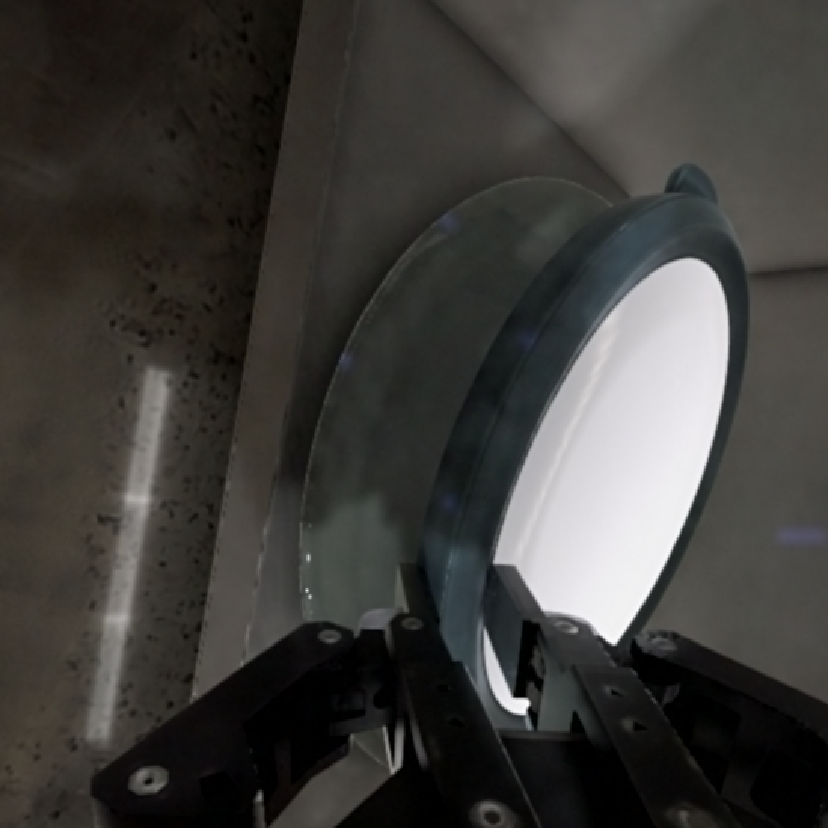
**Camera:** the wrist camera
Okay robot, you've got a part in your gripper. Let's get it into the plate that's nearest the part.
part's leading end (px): x=595, y=487
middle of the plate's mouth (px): x=545, y=503
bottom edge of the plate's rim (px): x=486, y=751
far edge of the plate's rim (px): x=654, y=523
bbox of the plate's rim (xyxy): [330, 209, 669, 754]
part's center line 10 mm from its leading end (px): x=619, y=495
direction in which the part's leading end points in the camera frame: [-0.68, -0.34, 0.65]
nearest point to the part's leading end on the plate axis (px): x=600, y=516
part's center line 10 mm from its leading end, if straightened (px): x=619, y=492
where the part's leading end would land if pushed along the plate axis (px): x=539, y=477
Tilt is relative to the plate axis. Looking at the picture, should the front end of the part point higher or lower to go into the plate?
lower
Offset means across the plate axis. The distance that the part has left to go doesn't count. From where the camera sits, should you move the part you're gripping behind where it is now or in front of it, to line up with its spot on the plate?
Behind
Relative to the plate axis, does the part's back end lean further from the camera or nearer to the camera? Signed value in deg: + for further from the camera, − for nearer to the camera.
+6
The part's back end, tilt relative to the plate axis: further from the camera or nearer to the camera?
further
